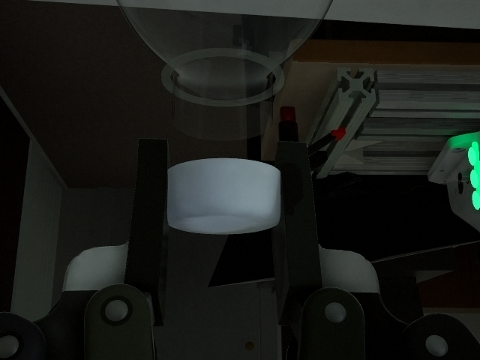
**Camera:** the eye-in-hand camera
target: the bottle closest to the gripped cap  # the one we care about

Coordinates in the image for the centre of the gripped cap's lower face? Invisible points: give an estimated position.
[223, 176]
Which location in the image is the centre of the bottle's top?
[222, 123]
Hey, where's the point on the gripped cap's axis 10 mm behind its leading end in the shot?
[223, 217]
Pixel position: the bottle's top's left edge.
[171, 122]
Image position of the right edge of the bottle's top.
[273, 123]
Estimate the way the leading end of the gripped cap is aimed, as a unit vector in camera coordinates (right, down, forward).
[-0.01, -0.96, 0.28]
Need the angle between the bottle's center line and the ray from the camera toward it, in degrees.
67.6
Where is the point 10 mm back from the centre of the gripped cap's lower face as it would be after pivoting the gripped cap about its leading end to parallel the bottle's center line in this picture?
[222, 217]
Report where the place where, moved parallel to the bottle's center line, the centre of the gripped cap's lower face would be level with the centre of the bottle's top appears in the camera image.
[223, 142]
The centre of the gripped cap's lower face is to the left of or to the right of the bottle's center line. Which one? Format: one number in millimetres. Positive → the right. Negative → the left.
0
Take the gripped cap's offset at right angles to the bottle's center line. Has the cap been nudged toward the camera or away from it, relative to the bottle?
Away from it
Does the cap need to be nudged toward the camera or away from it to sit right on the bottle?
Toward it
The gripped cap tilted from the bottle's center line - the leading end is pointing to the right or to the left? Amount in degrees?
0.7 deg left
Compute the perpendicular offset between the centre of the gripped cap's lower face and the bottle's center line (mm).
12
